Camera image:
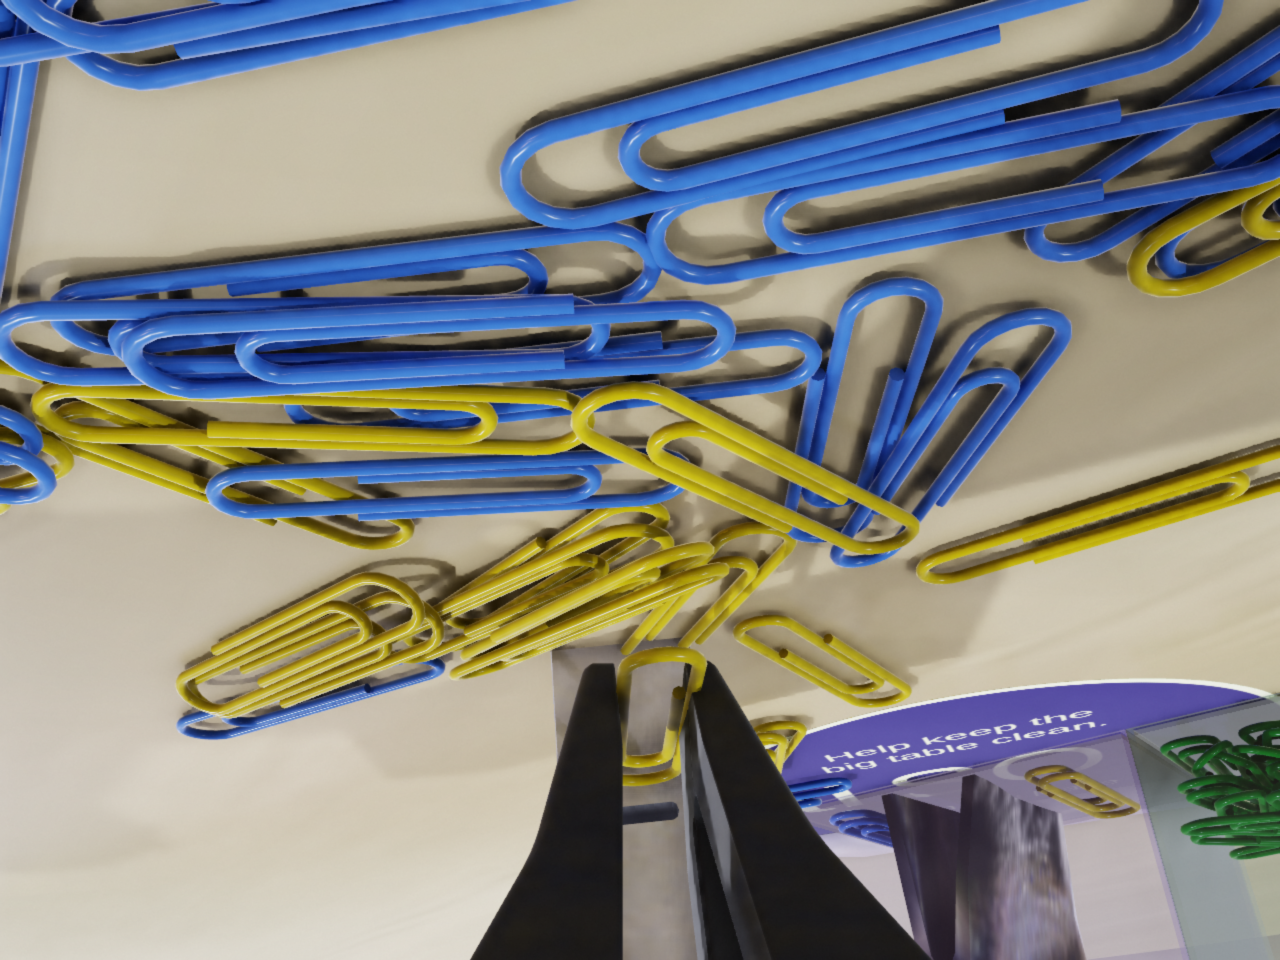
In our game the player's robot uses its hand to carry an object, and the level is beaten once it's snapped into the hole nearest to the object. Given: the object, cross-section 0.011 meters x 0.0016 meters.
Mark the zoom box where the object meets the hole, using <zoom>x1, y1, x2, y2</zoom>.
<zoom>570, 700, 740, 870</zoom>
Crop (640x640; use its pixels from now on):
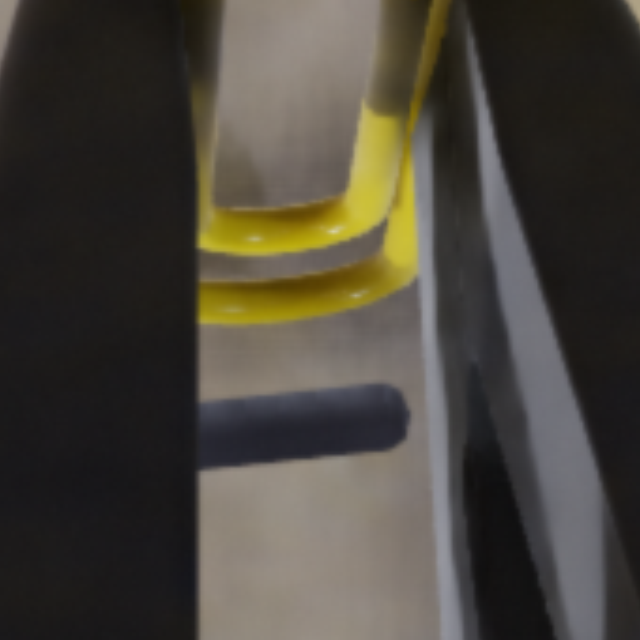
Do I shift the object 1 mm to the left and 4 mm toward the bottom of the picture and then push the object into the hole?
No. Swing the object's back end 5 degrees to the left, pivoting on its leading end. Then make that move, and guide it straight in.
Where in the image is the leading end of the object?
(266, 306)
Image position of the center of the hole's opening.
(247, 430)
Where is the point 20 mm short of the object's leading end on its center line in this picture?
(285, 148)
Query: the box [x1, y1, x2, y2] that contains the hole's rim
[85, 384, 410, 477]
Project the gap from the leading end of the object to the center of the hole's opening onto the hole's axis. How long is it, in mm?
Unclear when looking along the axis: probably 0 to 11 mm. A side view would help.
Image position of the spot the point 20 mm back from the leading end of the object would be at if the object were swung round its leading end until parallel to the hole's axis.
(234, 149)
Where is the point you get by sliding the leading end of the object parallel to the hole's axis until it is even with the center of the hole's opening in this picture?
(268, 314)
